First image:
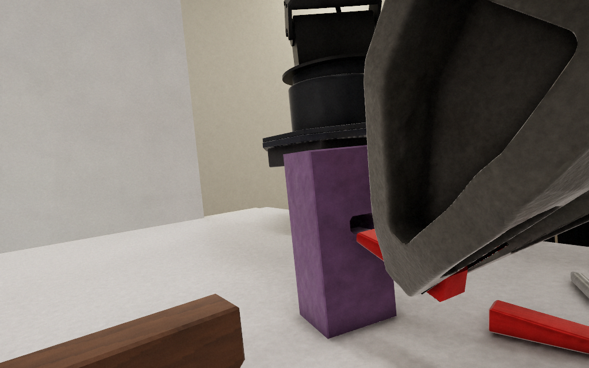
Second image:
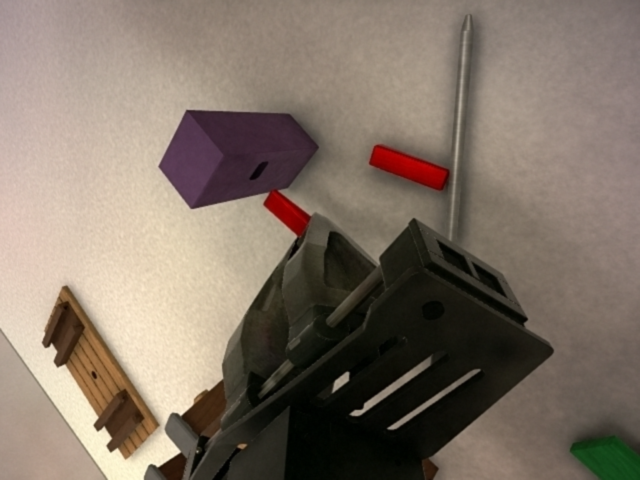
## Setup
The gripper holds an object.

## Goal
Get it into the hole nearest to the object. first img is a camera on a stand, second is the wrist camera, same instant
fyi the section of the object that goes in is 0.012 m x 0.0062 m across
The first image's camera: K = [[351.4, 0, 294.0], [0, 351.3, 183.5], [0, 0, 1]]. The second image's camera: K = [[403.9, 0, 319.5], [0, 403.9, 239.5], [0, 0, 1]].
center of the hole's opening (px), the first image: (363, 223)
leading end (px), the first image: (366, 234)
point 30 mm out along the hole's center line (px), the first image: (410, 233)
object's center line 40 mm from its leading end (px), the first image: (450, 282)
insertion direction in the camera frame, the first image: [-0.40, -0.02, 0.92]
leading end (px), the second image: (268, 196)
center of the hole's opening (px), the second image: (258, 170)
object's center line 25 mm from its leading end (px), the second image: (303, 225)
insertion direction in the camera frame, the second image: [-0.63, -0.75, 0.19]
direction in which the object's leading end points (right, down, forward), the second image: [-0.77, -0.64, 0.03]
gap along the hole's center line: 12.2 mm
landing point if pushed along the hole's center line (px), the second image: (254, 179)
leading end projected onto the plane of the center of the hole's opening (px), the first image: (349, 230)
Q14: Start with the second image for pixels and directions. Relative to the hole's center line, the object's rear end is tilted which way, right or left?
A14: right
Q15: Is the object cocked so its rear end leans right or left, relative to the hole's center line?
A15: right
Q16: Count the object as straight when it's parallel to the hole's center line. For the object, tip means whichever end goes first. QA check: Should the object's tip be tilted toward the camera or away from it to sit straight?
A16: The tip should be tilted 9° away from the camera.
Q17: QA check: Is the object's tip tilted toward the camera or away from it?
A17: The tip is tilted 9° toward the camera.
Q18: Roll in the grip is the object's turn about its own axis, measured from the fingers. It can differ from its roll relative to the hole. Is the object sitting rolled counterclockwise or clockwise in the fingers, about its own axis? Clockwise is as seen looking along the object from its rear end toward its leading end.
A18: counterclockwise
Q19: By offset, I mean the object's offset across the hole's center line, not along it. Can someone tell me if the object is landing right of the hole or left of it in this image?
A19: It's landing left of it.
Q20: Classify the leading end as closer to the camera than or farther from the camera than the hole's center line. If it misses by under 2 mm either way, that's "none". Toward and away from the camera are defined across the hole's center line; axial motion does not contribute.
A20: farther
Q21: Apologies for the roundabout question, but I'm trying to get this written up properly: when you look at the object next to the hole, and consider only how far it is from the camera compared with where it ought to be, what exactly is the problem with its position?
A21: It's too far from the camera
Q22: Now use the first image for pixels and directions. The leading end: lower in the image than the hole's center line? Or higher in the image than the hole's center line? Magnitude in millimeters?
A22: lower, 4.2 mm
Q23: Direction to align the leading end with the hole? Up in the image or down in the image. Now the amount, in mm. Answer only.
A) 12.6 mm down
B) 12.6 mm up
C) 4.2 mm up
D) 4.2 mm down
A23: C
